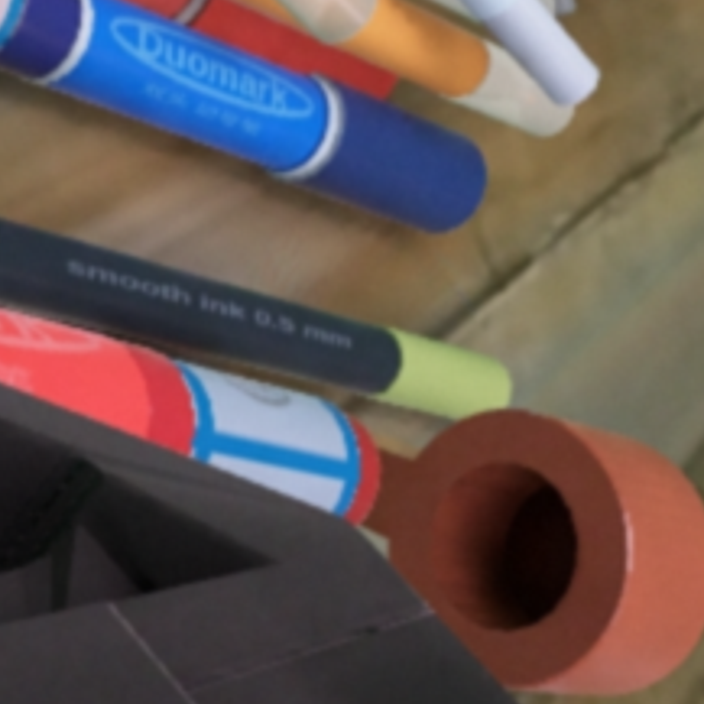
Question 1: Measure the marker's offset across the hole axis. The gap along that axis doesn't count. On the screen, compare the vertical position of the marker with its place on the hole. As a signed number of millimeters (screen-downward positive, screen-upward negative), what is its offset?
-4.4 mm

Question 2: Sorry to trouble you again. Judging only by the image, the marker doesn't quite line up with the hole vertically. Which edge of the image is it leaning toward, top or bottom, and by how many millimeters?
Top, 4.4 mm
